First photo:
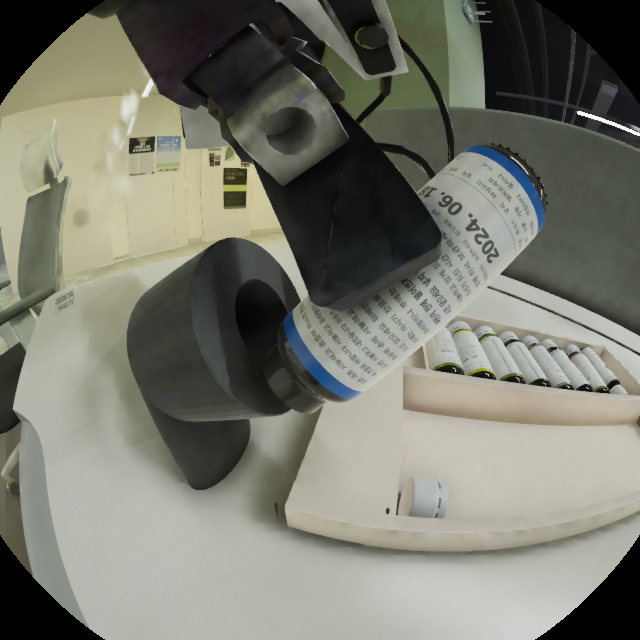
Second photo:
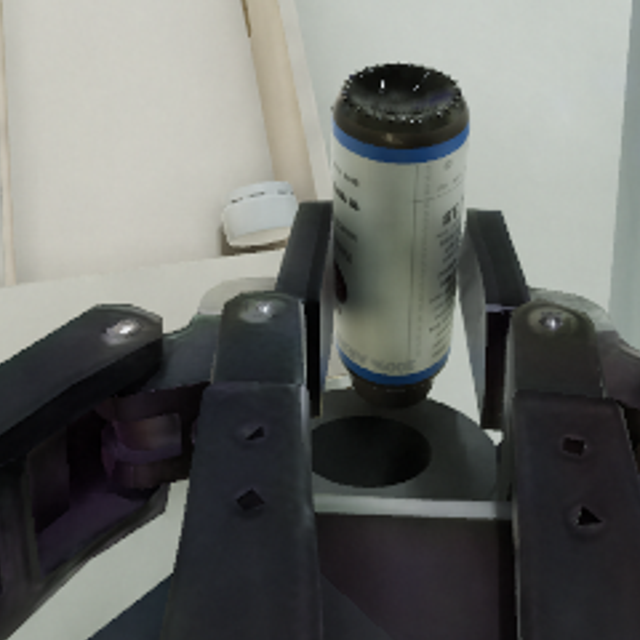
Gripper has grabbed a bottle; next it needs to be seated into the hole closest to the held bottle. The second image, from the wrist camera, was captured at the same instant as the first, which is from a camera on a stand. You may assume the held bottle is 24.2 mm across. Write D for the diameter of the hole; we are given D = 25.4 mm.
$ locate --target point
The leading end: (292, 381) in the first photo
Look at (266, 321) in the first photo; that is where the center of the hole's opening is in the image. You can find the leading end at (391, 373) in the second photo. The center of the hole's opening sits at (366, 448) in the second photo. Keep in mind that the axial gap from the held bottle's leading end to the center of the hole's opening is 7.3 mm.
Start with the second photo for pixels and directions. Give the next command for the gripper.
Tilt the bottle's rear end 25 degrees farther from the camera, pivoting on its leading end. Shift the bottle 5.0 mm left and 17.3 mm closer to the camera. Then slide it straight in.
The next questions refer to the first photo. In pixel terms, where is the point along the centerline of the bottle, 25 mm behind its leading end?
(371, 313)
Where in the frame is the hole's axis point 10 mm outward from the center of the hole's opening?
(296, 311)
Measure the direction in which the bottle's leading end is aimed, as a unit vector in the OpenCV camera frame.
[-0.70, 0.65, 0.29]
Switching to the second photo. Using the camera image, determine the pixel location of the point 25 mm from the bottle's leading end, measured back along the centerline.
(394, 286)
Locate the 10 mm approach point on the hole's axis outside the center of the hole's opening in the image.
(366, 398)
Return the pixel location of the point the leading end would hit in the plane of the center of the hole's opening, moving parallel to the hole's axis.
(391, 406)
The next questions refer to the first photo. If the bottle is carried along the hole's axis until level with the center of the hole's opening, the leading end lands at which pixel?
(268, 385)
